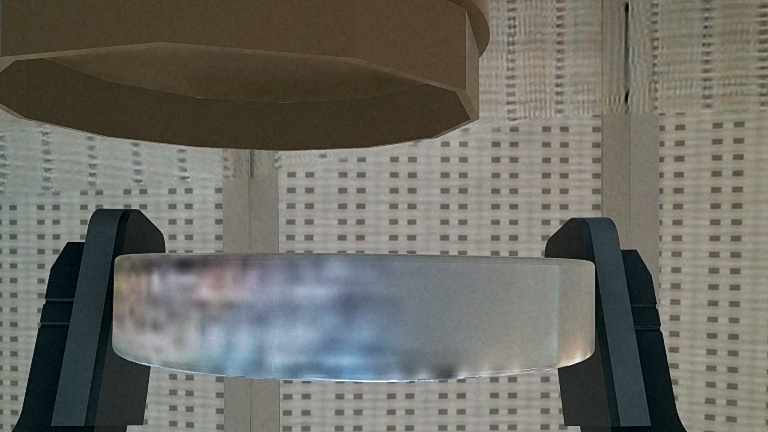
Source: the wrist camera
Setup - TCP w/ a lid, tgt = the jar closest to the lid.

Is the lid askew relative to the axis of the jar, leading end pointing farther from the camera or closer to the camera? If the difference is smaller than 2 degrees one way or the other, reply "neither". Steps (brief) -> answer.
Leading end at (359, 260)
10 mm back along its center line: (358, 314)
If it were straight, that would be at (358, 313)
The difference has a component of 0.6 px closer to the camera
At about 0.88 px/mm, that's 0.6 / 0.88 = 0.7 mm
Its tail end leans asin(0.7 / 10) = 4° that way, so its leading end points farther from the camera
Answer: Farther

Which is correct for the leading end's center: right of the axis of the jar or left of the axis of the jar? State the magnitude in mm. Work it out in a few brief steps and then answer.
Leading end at (359, 260), jar at (248, 118)
Gap along the axis ≈ 24.2 mm
Pushed straight on, it lands at (359, 133)
Its miss has a component of 110.9 px right
Scale that way ≈ 5.66 px/mm
Offset = 110.9 / 5.66 = 19.6 mm
Answer: Right, 19.6 mm

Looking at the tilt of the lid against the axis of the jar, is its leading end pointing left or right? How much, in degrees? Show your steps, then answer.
Leading end at (359, 260)
10 mm back along its center line: (358, 314)
If it were straight, that would be at (358, 313)
The difference has a component of 1.0 px left
At about 5.31 px/mm, that's 1.0 / 5.31 = 0.2 mm
Its tail end leans asin(0.2 / 10) = 1° that way, so its leading end points right
Answer: Right, 1 degree

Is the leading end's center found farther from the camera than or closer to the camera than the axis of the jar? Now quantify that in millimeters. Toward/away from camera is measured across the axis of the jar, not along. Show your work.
Leading end at (359, 260), jar at (248, 118)
Gap along the axis ≈ 24.2 mm
Pushed straight on, it lands at (359, 133)
Its miss has a component of 11.6 px farther from the camera
Scale that way ≈ 1.03 px/mm
Offset = 11.6 / 1.03 = 11.3 mm
Answer: Farther, 11.3 mm
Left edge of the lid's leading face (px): (126, 257)
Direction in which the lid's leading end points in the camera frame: [0.01, -1.00, 0.10]
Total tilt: 4 degrees
